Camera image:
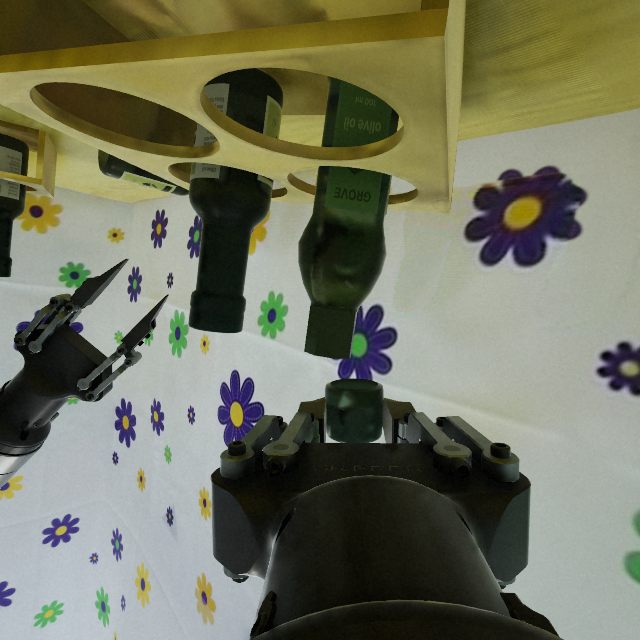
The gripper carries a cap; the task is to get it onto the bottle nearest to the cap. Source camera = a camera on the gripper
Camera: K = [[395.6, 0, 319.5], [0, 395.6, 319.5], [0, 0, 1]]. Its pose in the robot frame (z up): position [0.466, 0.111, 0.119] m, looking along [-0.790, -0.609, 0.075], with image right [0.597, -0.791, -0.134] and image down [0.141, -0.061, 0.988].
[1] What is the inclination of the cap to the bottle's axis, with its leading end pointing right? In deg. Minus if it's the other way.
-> -8

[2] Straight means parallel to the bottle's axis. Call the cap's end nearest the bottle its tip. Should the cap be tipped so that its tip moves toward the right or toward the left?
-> Its tip should move toward the right.

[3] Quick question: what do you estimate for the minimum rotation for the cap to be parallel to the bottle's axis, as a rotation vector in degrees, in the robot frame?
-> [-6, -5, 0]

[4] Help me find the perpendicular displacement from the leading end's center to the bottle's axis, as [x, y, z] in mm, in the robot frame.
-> [-11.2, 11.9, 0.0]

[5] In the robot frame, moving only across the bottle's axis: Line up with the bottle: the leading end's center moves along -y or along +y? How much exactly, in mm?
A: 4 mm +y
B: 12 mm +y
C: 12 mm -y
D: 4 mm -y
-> B

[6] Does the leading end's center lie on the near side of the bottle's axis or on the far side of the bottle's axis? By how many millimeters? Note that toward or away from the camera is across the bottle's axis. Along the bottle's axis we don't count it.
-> Can't tell exactly from this view: somewhere between 8 mm to the near side and 7 mm to the far side. I'd look again from closer, or from another side.

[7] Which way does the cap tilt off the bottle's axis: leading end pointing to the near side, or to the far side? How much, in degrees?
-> 0 degrees
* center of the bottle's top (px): [327, 353]
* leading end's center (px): [354, 383]
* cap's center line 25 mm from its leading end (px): [354, 428]
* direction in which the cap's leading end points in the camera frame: [-0.01, -1.00, -0.07]
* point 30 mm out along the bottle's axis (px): [320, 407]
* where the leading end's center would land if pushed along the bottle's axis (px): [357, 358]
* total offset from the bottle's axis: 16 mm
